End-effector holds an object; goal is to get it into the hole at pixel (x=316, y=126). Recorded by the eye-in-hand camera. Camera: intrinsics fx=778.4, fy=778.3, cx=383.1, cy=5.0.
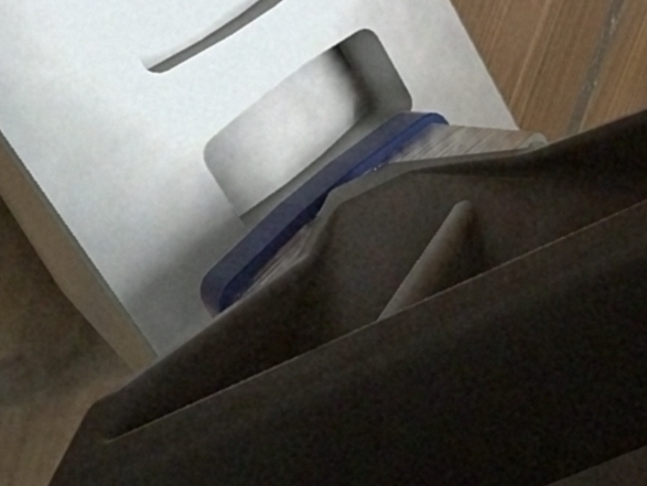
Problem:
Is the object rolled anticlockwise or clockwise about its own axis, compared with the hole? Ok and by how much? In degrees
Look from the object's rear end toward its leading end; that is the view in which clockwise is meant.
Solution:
0 deg
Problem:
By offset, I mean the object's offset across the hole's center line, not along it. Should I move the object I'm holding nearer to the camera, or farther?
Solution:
I should move it farther.
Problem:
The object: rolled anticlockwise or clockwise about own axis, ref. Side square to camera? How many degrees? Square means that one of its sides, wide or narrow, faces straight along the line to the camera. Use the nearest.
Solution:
33 deg clockwise
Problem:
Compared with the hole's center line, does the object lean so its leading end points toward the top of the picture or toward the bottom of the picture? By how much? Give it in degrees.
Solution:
1 deg up
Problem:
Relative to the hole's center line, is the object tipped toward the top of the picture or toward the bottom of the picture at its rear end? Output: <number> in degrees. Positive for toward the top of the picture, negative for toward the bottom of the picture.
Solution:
-1
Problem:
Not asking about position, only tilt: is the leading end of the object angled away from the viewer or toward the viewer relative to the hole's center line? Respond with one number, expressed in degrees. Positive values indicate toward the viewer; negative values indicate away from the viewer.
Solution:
-1
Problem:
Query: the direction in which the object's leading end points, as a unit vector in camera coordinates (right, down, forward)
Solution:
[-0.52, 0.08, 0.85]
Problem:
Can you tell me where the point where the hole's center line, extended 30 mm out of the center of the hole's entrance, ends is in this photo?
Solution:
[385, 132]
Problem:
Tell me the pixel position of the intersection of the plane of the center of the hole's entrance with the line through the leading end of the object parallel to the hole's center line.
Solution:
[260, 213]
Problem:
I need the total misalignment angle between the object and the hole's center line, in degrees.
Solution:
1
